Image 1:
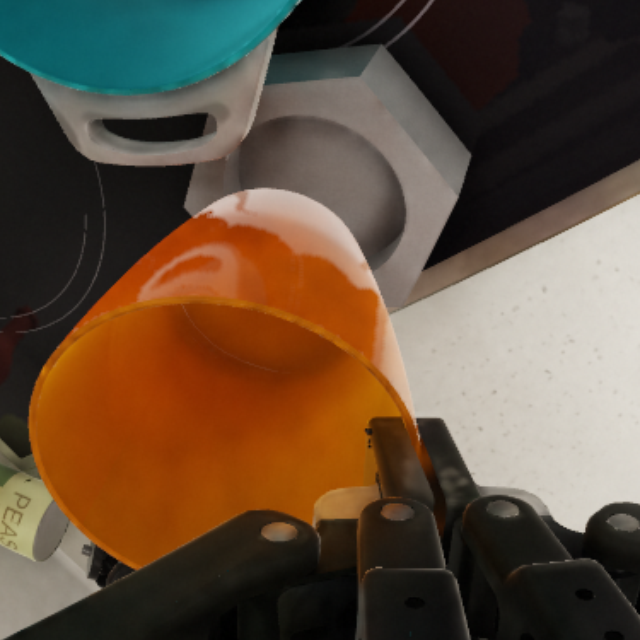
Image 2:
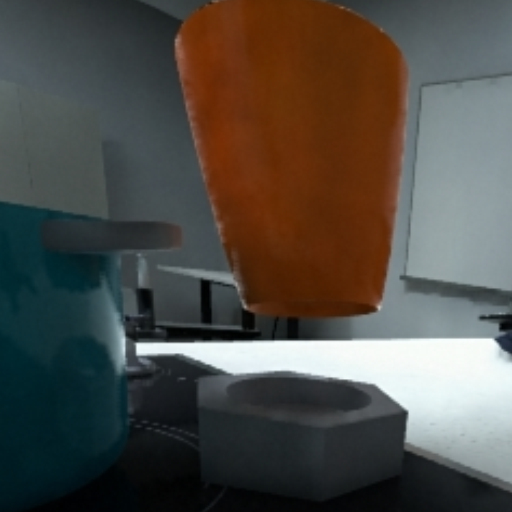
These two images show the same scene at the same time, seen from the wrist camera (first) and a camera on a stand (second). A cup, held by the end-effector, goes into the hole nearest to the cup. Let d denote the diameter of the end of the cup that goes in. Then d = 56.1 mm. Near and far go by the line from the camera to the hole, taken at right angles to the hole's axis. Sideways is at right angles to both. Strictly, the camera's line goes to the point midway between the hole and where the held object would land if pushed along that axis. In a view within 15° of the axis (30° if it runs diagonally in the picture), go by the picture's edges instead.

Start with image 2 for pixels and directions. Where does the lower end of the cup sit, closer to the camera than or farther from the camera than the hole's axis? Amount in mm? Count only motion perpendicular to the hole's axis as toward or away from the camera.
1 mm closer

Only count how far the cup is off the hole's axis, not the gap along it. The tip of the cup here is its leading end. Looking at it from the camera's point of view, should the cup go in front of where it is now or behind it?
behind

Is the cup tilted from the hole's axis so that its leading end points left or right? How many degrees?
6 degrees right

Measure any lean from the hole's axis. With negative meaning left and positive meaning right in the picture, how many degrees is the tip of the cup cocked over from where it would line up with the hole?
6°

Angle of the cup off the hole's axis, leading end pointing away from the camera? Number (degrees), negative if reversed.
-12
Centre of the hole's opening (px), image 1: (312, 203)
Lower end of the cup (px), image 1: (271, 273)
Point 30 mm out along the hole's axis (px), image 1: (278, 257)
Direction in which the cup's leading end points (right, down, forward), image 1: [0.17, -0.44, 0.88]
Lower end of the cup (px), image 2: (314, 310)
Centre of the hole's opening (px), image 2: (301, 393)
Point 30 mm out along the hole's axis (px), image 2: (304, 316)
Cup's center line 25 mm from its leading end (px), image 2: (309, 240)
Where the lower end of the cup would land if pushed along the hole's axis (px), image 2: (310, 394)
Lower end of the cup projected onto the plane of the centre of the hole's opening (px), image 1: (307, 212)

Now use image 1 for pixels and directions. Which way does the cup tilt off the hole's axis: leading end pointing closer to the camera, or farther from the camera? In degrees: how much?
11 degrees farther

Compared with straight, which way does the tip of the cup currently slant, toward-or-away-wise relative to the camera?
Away from the camera
